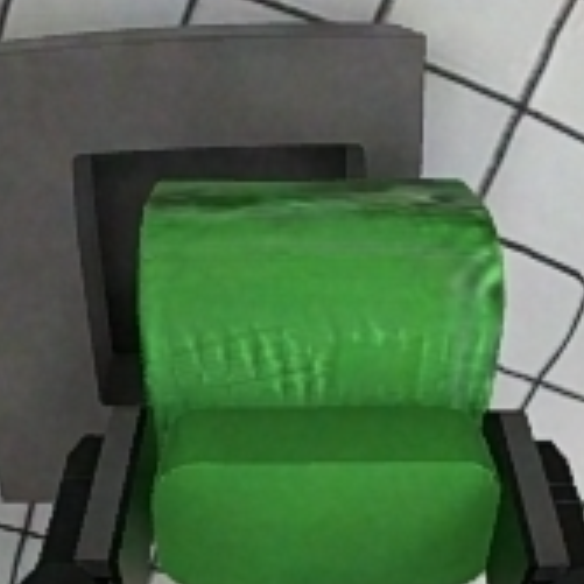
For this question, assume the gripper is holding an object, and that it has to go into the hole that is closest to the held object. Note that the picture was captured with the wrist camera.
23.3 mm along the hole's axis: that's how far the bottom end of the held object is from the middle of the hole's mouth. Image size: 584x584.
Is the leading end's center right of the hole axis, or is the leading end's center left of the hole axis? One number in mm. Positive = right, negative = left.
19
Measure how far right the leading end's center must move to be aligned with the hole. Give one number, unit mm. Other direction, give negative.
-19
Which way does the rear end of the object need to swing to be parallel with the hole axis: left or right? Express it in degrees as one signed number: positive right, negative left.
4.0
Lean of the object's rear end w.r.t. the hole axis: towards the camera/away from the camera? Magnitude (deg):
towards, 1.6 degrees
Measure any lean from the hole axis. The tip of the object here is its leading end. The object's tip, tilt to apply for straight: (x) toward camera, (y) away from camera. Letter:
x
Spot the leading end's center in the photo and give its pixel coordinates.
[310, 318]
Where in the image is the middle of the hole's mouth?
[222, 282]
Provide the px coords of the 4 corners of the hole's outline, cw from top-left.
[68, 155], [366, 143], [357, 397], [97, 406]
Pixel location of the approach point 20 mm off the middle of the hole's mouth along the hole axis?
[223, 317]
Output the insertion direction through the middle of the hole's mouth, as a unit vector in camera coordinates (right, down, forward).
[0.01, -0.50, 0.86]
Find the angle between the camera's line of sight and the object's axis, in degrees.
23.8 degrees
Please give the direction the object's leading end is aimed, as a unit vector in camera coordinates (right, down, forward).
[0.08, -0.49, 0.87]
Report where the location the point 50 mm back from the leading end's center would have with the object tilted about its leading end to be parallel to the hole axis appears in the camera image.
[341, 446]
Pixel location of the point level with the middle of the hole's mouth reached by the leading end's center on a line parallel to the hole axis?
[300, 278]
